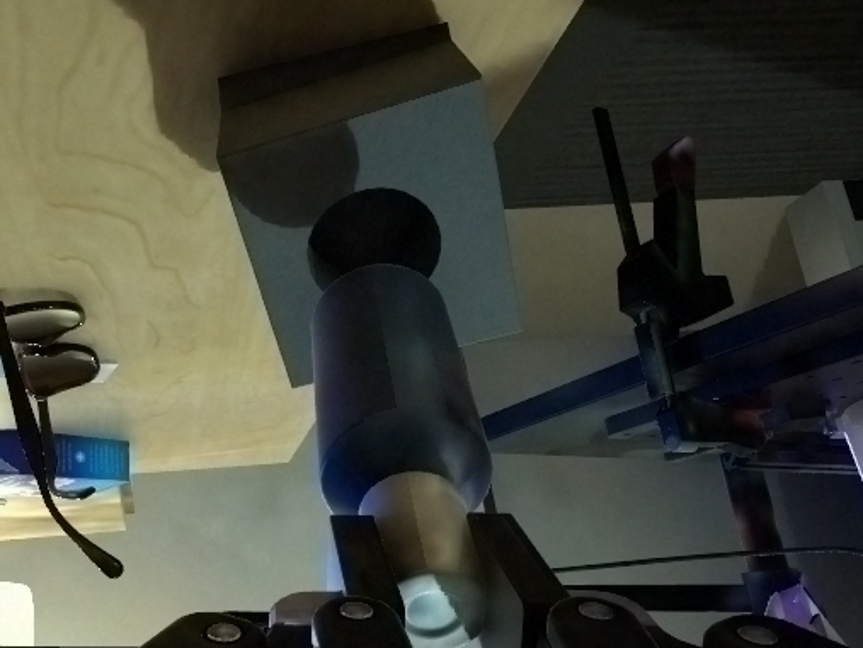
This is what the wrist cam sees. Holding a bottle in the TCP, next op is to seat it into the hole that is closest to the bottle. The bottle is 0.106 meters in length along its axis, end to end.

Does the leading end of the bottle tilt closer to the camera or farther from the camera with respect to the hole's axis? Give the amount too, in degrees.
1° closer
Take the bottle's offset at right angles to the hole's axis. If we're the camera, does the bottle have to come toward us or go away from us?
toward us
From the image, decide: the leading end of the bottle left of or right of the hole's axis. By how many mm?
3.7 mm left
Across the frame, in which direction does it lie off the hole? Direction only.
left
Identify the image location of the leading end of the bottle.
(377, 320)
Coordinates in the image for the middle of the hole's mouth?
(373, 250)
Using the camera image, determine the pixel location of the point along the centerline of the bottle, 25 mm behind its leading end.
(388, 369)
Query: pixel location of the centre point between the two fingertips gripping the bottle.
(416, 562)
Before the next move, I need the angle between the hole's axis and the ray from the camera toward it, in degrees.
25
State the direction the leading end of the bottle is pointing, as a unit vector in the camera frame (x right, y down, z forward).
[0.05, -0.55, 0.83]
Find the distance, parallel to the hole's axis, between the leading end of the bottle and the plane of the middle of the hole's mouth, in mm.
31.4 mm
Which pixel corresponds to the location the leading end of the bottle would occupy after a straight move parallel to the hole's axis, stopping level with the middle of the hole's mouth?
(365, 270)
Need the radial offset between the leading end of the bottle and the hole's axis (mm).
6.7
